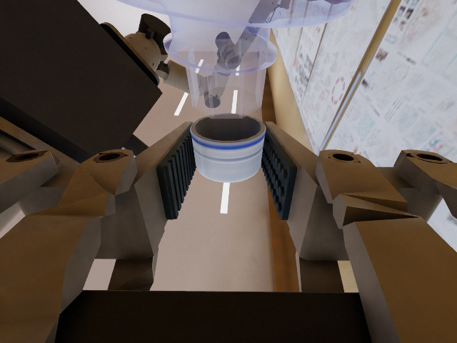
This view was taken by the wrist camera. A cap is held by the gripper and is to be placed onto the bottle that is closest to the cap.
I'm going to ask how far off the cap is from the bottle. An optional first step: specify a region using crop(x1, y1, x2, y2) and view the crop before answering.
crop(150, 50, 270, 170)
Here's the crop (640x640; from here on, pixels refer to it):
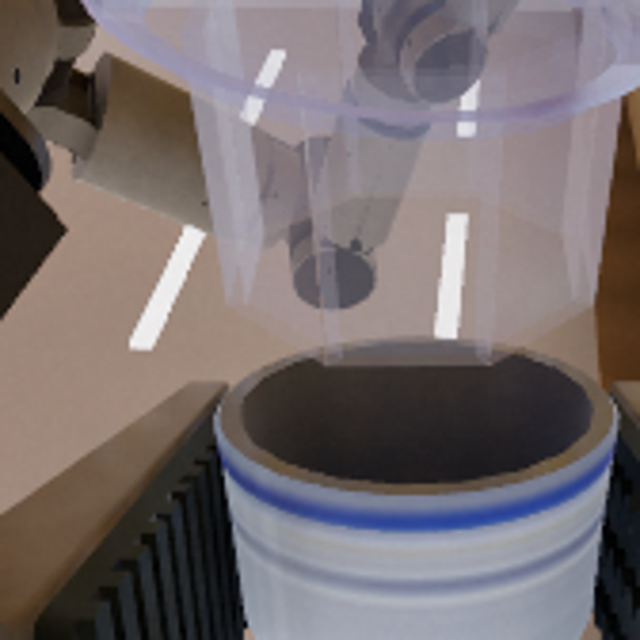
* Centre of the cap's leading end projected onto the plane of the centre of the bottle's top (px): [414, 268]
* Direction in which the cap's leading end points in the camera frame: [-0.01, -0.80, -0.60]
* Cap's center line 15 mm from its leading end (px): [417, 555]
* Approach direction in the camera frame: [-0.01, -0.65, -0.76]
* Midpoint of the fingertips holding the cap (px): [419, 485]
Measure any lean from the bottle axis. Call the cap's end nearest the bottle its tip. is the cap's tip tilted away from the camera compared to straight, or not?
yes
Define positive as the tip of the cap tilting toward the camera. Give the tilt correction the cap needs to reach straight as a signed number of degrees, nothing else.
12
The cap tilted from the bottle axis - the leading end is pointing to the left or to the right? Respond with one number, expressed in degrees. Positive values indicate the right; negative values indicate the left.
0
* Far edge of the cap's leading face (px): [415, 335]
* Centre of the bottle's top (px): [413, 267]
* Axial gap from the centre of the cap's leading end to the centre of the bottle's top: 12 mm
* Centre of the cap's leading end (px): [416, 403]
